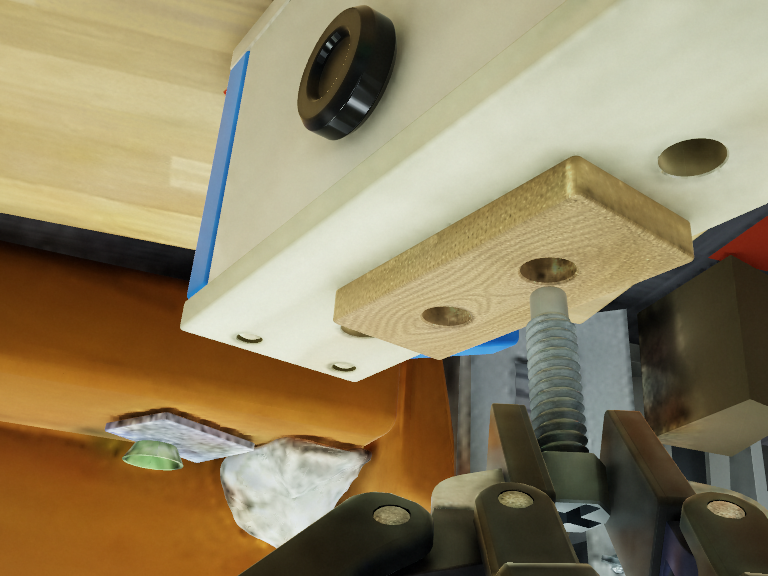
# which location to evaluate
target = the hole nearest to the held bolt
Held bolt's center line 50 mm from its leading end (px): [564, 506]

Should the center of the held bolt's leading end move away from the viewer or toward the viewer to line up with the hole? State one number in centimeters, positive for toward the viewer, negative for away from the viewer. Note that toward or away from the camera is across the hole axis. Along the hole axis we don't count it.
-0.18
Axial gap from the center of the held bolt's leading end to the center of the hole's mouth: 0.71 cm
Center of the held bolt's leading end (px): [547, 295]

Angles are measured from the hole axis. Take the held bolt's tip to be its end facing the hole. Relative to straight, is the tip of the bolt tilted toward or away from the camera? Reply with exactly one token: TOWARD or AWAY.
AWAY

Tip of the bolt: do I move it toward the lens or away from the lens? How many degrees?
Toward the lens, 8°
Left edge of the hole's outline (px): [519, 272]
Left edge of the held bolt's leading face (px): [529, 296]
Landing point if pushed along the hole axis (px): [547, 268]

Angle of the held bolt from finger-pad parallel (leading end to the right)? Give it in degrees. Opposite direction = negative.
0
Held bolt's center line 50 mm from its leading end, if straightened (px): [553, 516]
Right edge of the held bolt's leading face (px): [566, 294]

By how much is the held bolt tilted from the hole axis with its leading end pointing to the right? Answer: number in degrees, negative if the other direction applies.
-2
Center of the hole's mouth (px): [548, 271]
